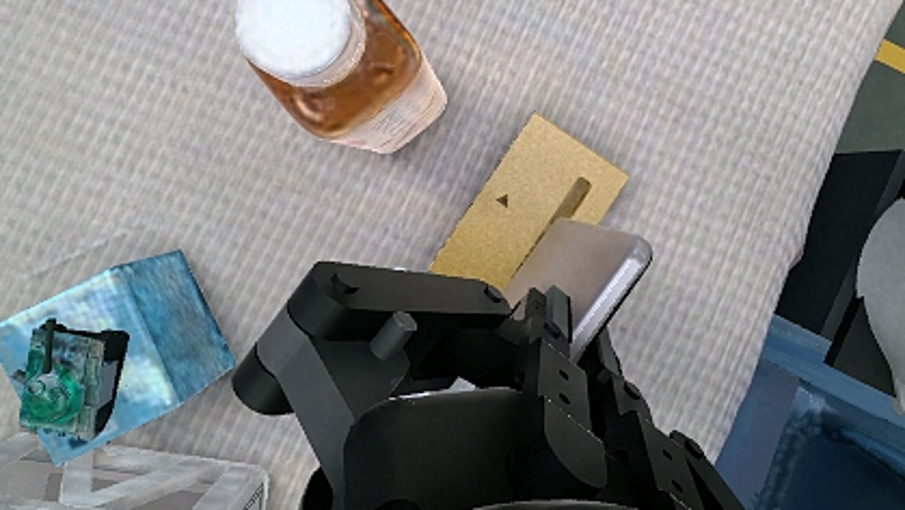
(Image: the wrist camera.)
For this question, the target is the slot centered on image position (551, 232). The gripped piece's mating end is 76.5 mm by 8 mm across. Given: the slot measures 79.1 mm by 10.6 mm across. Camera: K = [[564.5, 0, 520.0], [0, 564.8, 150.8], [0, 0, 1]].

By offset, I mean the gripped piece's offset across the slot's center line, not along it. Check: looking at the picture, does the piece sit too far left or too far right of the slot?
Too far left
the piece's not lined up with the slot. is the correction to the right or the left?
to the right
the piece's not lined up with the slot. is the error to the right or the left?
to the left
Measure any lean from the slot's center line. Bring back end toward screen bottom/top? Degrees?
Toward screen bottom, 3°
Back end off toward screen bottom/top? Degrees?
Toward screen top, 3°
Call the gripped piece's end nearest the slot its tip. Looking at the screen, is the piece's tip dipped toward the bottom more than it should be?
Yes
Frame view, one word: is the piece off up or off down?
down
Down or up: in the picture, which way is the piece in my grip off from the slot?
down
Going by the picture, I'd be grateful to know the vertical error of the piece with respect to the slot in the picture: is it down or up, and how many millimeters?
Down, 20 mm
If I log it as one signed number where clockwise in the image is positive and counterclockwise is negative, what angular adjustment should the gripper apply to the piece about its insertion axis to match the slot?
-4°
